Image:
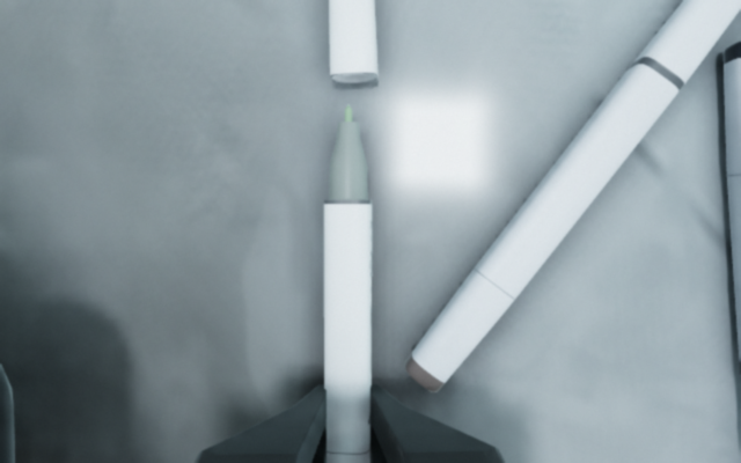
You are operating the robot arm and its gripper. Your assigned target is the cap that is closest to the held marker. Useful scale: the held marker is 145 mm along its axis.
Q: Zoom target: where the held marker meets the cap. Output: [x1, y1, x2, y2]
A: [250, 20, 430, 200]
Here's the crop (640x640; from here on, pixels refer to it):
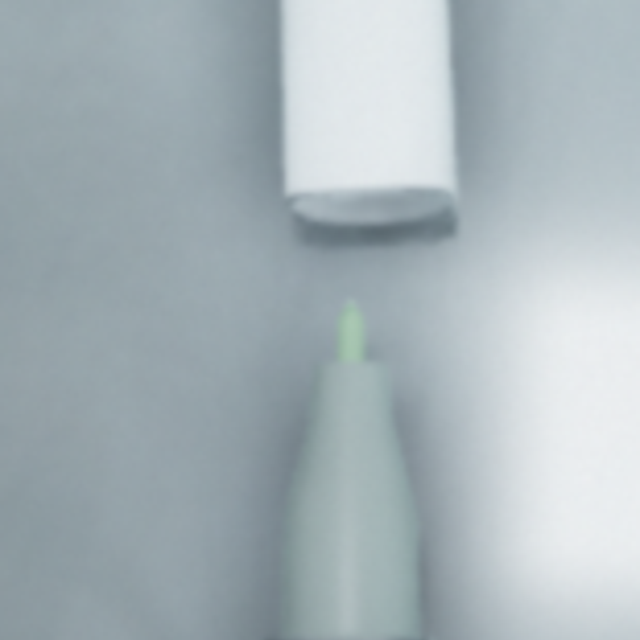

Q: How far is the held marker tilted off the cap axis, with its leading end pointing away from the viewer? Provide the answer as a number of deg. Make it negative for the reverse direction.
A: 0

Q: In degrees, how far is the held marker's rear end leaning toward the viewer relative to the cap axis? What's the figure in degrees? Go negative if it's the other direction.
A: 0

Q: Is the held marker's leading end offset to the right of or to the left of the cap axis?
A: Left

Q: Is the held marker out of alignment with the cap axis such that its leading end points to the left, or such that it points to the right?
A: Right

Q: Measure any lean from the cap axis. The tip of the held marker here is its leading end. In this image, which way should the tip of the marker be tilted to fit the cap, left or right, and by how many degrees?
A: Left, 2 degrees

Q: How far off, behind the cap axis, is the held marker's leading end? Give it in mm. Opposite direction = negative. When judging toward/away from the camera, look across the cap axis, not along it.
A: -0.3

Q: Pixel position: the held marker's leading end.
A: [350, 297]

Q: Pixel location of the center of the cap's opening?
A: [372, 208]

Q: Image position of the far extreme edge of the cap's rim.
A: [372, 224]

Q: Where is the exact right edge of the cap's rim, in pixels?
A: [445, 207]

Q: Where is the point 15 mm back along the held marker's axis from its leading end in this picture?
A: [350, 471]

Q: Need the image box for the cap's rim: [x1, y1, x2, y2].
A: [300, 191, 444, 224]

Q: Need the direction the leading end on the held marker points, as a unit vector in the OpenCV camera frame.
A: [0.00, -1.00, -0.05]

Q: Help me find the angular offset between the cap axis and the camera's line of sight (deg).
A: 77

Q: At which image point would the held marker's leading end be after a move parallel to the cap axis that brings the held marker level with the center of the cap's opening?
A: [348, 208]

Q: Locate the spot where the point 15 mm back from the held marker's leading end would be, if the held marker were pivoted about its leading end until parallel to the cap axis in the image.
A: [356, 471]
